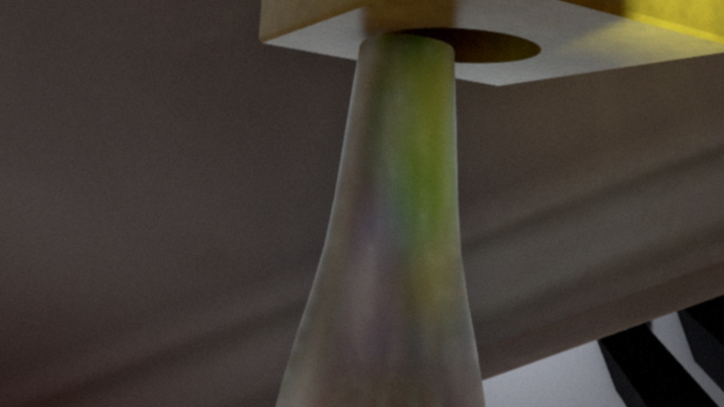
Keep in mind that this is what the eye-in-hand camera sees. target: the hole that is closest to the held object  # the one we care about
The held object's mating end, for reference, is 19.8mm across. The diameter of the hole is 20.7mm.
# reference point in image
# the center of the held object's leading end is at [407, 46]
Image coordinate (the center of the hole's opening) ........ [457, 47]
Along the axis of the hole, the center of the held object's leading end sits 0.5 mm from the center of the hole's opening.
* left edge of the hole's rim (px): [375, 41]
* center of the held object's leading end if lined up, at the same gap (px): [457, 50]
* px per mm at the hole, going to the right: 8.0
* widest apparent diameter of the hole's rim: 166 px
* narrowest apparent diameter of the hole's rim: 35 px
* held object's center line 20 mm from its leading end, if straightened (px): [395, 205]
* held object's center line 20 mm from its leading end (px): [395, 205]
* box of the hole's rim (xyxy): [375, 27, 541, 63]
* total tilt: 3 degrees
